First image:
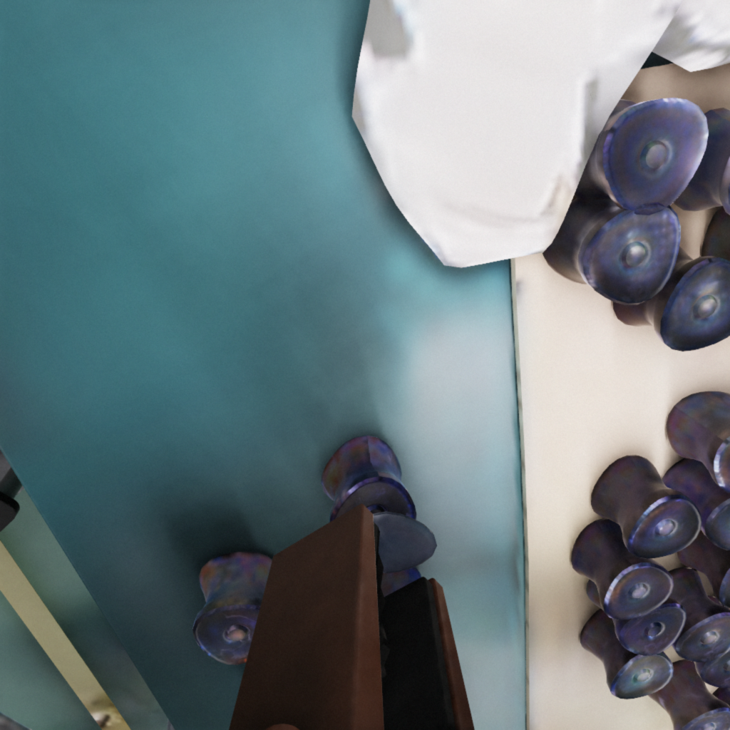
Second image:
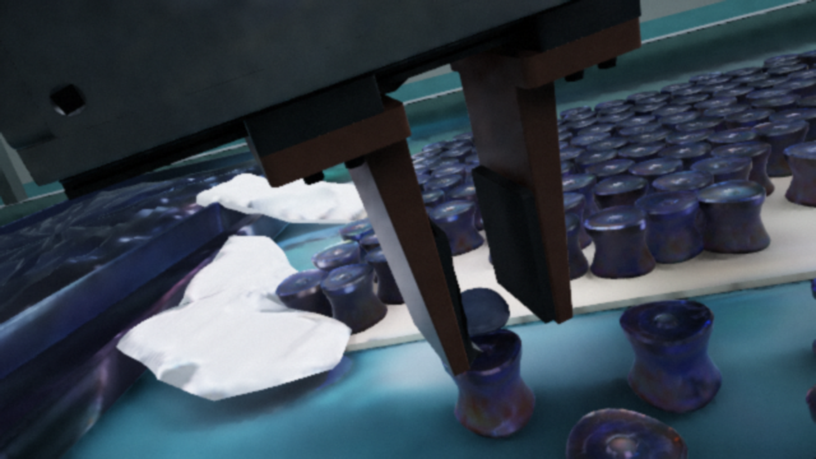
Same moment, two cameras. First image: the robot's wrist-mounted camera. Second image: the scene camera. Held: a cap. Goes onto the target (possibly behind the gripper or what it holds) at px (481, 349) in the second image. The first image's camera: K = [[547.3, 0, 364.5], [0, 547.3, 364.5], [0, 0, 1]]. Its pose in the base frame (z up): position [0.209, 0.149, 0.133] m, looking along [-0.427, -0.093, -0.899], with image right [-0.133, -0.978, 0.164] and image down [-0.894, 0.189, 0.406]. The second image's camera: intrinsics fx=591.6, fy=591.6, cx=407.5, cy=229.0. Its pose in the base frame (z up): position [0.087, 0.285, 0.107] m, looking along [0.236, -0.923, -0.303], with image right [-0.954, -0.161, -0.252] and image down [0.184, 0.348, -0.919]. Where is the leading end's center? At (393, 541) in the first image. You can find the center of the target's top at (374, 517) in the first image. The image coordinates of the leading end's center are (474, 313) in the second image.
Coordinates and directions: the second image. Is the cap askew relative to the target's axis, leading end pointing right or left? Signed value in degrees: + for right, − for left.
-1
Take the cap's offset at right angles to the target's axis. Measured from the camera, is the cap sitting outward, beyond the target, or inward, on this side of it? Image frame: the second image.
Outward
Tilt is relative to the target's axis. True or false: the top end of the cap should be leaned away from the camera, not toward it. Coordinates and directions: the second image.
True
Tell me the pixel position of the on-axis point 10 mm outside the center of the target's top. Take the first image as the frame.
(381, 544)
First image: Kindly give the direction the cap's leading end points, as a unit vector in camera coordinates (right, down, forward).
[0.03, -0.49, 0.87]
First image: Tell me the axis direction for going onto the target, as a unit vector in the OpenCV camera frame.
[-0.16, -0.41, 0.90]
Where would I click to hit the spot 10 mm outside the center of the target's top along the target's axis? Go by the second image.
(473, 318)
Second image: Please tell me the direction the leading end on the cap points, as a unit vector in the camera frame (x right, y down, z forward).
[0.22, 0.84, 0.50]
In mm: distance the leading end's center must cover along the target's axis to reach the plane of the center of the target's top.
9.8 mm
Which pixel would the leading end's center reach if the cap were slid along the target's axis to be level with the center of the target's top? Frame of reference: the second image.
(482, 344)
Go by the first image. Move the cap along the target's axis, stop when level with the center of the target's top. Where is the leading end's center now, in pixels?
(385, 515)
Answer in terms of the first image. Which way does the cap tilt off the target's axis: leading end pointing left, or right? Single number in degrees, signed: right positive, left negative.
12
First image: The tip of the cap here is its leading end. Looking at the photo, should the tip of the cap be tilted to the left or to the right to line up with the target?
To the left.
